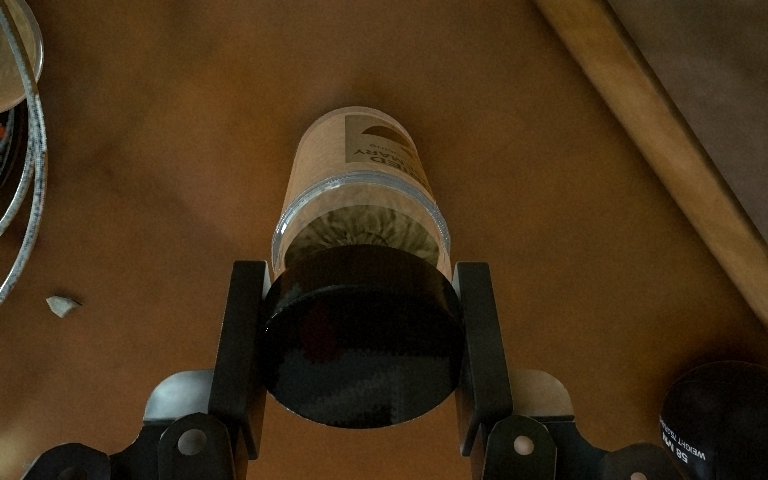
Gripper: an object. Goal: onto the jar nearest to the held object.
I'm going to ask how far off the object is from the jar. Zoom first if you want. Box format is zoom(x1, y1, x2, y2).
zoom(120, 110, 490, 480)
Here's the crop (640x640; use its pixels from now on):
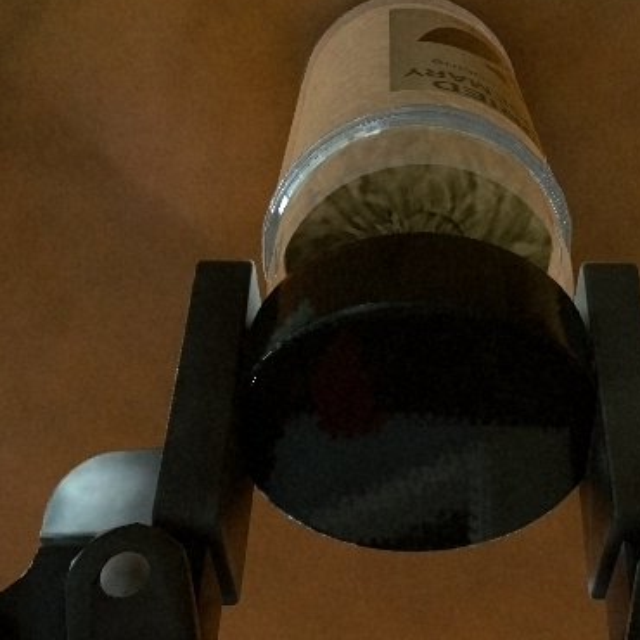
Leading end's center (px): (418,367)
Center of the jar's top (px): (421,298)
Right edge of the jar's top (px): (575,289)
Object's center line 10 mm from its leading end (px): (418,425)
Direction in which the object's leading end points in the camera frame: [-0.03, -0.60, 0.80]
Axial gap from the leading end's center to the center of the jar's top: 5 mm
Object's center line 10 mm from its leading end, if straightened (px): (420,410)
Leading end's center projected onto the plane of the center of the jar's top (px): (417,346)
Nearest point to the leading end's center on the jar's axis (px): (422,317)
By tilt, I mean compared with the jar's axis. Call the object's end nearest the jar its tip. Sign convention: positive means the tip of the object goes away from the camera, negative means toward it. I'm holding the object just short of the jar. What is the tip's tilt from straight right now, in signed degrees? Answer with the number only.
-13
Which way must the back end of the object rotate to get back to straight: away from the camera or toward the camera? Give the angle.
Toward the camera, 13°
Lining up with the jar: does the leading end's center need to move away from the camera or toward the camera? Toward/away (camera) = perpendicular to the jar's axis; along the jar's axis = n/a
Toward
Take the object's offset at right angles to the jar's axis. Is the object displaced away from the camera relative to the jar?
Yes
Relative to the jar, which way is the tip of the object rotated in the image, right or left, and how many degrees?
Right, 2 degrees
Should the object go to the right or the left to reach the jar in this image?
The right
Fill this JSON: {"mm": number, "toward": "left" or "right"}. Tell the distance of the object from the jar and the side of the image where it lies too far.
{"mm": 1, "toward": "left"}
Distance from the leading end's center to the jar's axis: 7 mm
